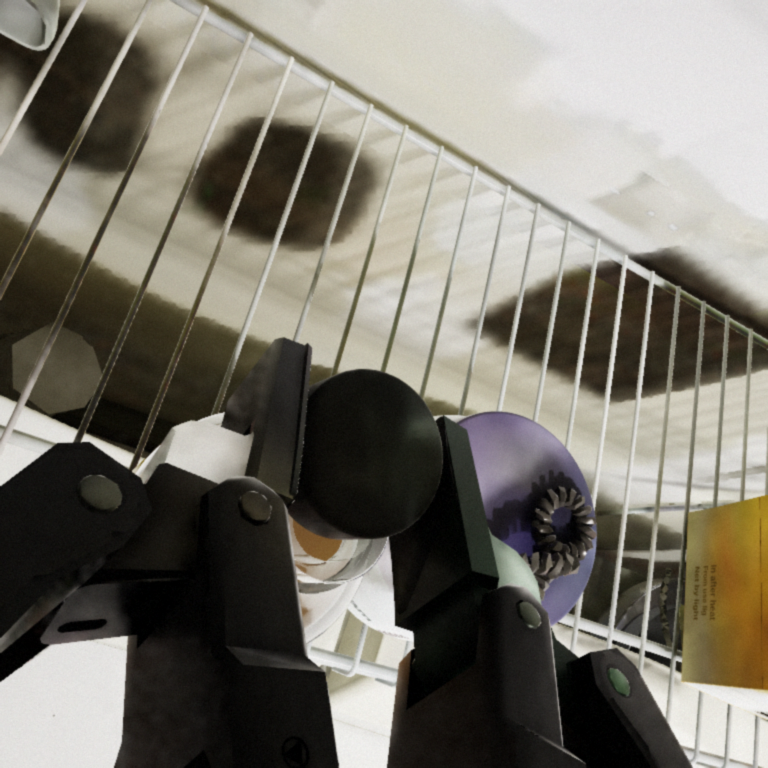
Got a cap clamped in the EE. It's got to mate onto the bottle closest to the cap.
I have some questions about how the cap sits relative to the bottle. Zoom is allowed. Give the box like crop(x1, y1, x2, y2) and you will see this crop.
crop(110, 270, 490, 650)
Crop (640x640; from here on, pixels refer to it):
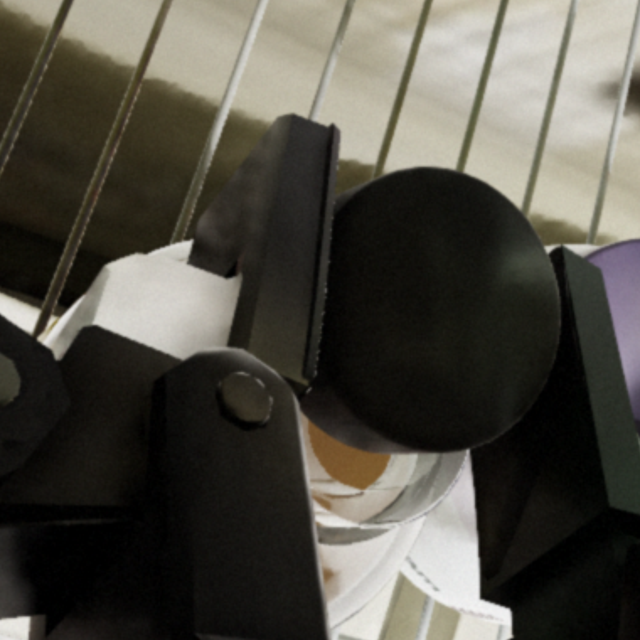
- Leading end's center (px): (391, 317)
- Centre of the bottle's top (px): (385, 422)
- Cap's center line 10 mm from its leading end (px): (434, 307)
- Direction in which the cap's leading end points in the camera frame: [-0.50, 0.19, 0.85]
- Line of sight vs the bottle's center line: 23°
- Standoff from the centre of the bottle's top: 9.8 mm
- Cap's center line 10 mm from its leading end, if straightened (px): (430, 305)
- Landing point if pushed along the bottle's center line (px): (359, 326)

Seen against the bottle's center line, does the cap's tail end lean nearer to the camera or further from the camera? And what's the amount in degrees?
Further, 3°

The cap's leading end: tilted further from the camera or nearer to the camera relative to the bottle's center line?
Nearer

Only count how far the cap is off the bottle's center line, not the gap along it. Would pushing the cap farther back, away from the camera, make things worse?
No

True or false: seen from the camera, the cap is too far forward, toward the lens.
True

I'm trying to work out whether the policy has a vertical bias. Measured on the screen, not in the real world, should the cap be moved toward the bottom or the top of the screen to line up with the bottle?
Bottom

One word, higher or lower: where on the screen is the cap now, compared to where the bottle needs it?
higher

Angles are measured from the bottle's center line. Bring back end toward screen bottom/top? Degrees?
Toward screen top, 2°

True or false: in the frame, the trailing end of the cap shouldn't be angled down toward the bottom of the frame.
True
